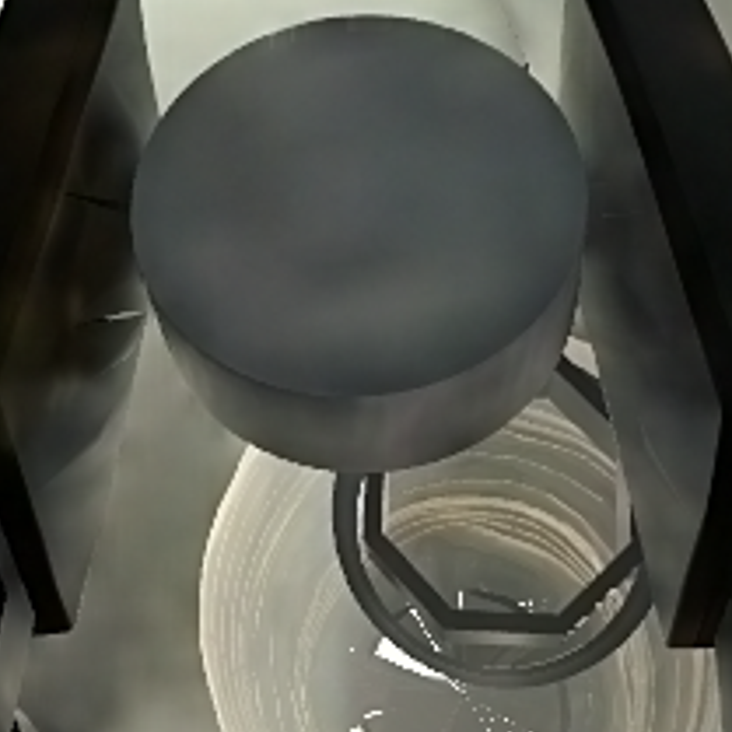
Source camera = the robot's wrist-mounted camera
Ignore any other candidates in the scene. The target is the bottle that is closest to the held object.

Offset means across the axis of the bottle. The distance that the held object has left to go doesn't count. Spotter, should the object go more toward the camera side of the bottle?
Yes
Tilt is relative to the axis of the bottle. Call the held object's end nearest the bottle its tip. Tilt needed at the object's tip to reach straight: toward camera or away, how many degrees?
Away, 8.1°
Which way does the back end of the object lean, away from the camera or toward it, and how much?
Away from the camera, 8.1 degrees.
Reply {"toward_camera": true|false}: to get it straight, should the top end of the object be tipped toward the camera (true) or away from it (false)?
{"toward_camera": true}
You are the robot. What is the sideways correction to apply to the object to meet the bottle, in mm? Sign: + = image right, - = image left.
+9.7 mm
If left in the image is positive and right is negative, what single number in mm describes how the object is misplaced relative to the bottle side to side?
+9.7 mm
